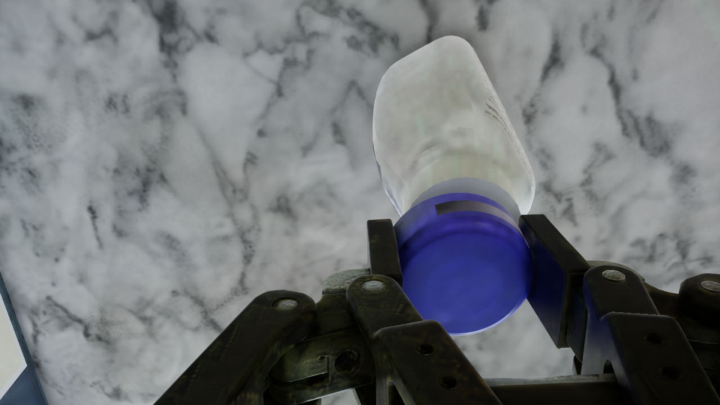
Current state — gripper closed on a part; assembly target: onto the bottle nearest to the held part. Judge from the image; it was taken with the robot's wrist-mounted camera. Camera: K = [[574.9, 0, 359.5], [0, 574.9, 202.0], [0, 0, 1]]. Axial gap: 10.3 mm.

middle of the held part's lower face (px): x=452, y=249
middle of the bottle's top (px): x=463, y=229
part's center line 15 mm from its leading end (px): x=461, y=279
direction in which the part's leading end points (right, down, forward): [-0.03, -0.47, 0.88]
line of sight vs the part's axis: 35°
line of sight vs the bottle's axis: 30°
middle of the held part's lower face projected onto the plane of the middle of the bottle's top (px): x=450, y=232
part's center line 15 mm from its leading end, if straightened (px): x=455, y=278
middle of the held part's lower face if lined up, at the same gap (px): x=465, y=246
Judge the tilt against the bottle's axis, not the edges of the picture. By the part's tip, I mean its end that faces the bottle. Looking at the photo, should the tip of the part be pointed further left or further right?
It should be pointed further right.
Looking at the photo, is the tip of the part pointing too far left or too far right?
It's pointing too far left.
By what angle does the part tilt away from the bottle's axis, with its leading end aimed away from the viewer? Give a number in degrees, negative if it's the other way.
-3
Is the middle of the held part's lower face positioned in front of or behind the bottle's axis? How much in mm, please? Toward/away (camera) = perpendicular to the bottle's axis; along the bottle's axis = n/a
0 mm
